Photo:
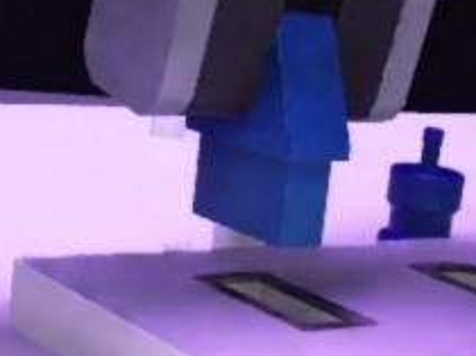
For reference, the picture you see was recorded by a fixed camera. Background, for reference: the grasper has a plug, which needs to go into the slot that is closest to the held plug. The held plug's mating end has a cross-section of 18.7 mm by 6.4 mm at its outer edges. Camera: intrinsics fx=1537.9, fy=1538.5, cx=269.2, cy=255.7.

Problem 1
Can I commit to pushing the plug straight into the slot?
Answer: No. Move the plug 4.5 mm right and 2.3 mm to the near side. Then push it straight in.

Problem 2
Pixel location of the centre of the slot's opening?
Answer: [282, 299]

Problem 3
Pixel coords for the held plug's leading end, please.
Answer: [254, 229]

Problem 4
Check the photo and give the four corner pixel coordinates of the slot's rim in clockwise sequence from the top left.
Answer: [212, 279], [260, 276], [355, 320], [306, 324]

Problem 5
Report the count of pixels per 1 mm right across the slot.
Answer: 8.1

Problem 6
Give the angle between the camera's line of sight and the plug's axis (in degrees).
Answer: 78

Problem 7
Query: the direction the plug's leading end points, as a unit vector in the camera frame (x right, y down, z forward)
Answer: [-0.11, 0.97, 0.22]

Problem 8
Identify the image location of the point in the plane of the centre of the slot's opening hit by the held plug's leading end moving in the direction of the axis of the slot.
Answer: [247, 289]
